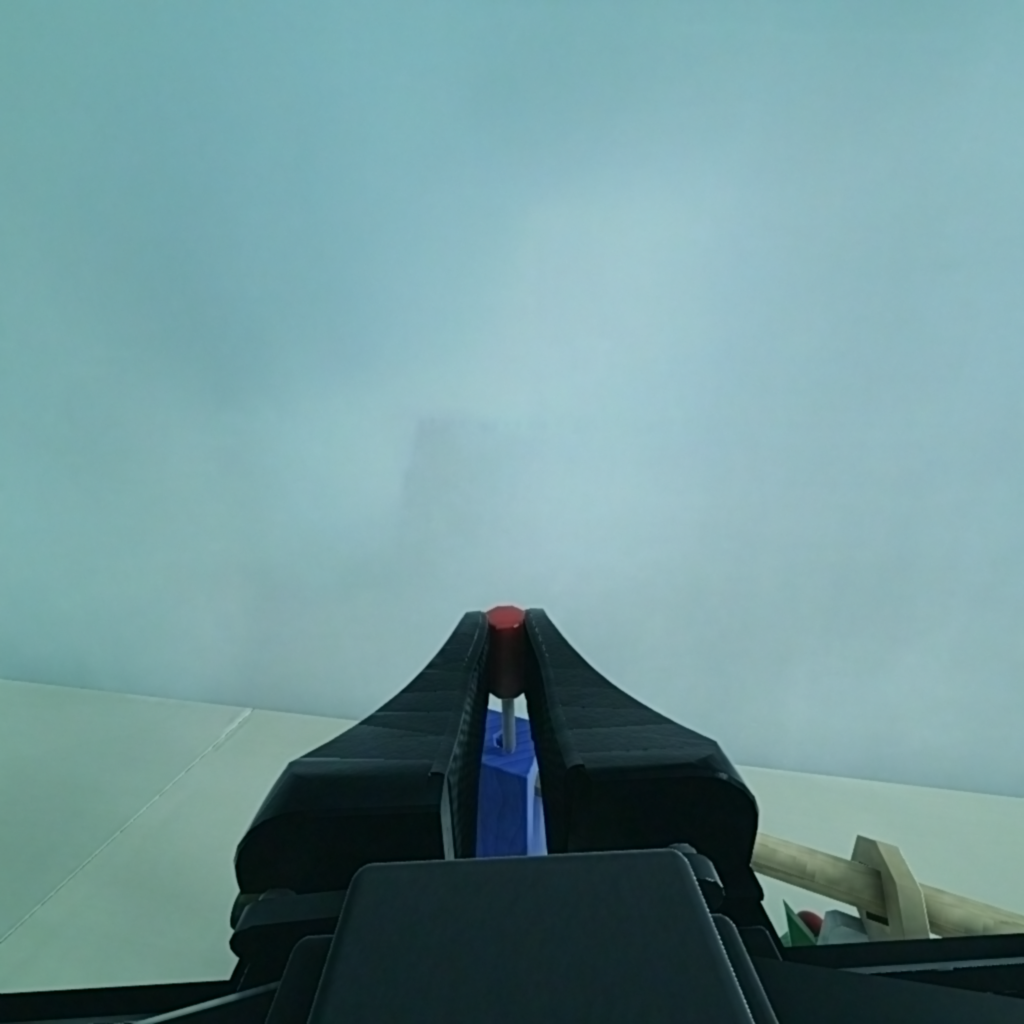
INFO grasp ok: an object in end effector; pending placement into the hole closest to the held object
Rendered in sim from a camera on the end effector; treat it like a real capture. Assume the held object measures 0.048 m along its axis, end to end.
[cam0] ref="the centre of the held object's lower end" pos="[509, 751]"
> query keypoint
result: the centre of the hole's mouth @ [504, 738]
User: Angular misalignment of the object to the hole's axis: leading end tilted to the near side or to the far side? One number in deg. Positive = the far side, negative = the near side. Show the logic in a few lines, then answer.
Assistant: If it were straight, the object would be seen about 44° from end-on
It's seen about 45° from end-on
Its tail end leans 45 - 44 = 1° to the far side, so its leading end points to the near side
Answer: -1

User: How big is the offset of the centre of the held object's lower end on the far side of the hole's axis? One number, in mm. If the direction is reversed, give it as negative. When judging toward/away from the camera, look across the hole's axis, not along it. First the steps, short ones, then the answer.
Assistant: Leading end at [509, 751], hole at [504, 738]
Gap along the axis ≈ 1.2 mm
Pushed straight in, it lands at [509, 755]
Its miss has a component of 16.6 px to the near side
Scale that way ≈ 2.54 px/mm
Offset = 16.6 / 2.54 = 6.5 mm
Answer: -6.5
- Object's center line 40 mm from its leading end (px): [505, 639]
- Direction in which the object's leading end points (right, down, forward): [0.03, 0.97, 0.23]
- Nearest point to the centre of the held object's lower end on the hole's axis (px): [504, 735]
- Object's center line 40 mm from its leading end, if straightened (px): [507, 640]
